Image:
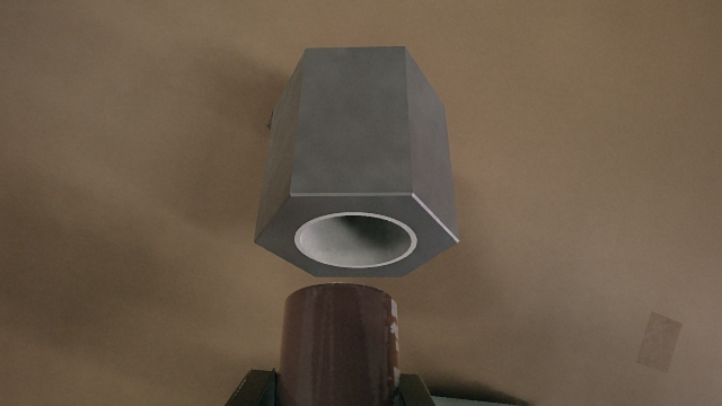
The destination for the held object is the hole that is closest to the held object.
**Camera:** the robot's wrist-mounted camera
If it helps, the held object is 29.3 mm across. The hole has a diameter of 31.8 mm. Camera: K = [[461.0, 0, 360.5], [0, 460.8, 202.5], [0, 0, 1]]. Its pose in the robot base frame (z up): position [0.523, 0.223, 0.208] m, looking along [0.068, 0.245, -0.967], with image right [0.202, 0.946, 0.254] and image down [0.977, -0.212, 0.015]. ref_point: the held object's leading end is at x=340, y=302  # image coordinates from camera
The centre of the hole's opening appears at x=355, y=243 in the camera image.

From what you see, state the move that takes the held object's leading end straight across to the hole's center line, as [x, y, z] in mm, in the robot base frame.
[1.8, 3.5, -0.5]
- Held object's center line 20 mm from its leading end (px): x=338, y=383
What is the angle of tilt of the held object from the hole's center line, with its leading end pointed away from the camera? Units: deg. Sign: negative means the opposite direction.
+1
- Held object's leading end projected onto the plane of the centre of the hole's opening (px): x=343, y=240
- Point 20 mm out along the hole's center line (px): x=354, y=311
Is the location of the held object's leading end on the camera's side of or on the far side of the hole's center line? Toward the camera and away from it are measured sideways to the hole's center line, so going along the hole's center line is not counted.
Camera's side
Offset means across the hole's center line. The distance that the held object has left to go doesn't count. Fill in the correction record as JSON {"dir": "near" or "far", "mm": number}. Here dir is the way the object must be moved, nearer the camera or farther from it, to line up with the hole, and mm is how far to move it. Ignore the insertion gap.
{"dir": "far", "mm": 1.7}
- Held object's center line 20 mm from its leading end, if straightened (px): x=337, y=383
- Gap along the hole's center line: 18.4 mm
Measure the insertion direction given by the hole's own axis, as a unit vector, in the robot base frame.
[-0.79, 0.32, -0.52]
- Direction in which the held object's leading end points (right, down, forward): [0.00, -0.84, 0.54]
